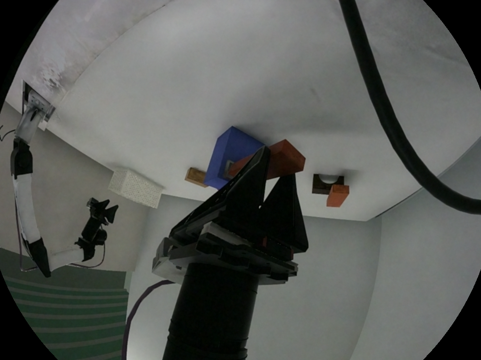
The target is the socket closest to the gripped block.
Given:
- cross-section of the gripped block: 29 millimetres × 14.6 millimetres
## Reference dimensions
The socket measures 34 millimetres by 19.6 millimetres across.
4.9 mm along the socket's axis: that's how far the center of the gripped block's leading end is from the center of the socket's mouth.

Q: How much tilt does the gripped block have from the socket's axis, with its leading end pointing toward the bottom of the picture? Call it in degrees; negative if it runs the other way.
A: -1
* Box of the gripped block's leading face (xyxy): [227, 163, 250, 185]
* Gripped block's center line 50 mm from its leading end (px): (265, 165)
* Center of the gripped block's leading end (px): (239, 174)
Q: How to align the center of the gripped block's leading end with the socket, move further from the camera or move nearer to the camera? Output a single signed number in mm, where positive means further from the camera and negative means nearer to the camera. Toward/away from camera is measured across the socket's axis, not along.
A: 3.8
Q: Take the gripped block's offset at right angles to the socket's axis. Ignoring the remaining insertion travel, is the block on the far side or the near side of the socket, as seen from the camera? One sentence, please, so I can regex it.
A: It is on the near side.
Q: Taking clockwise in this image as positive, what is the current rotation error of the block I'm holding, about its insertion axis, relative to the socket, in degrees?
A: +10°
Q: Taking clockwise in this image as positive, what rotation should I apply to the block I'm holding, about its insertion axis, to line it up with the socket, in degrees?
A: -10°
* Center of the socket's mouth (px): (239, 174)
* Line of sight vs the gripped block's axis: 34°
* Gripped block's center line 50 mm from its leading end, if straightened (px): (265, 164)
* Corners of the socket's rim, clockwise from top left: (229, 162), (251, 172), (248, 186), (225, 176)
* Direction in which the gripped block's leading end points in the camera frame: [-0.54, 0.17, 0.83]
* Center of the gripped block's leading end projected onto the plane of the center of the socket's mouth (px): (237, 175)
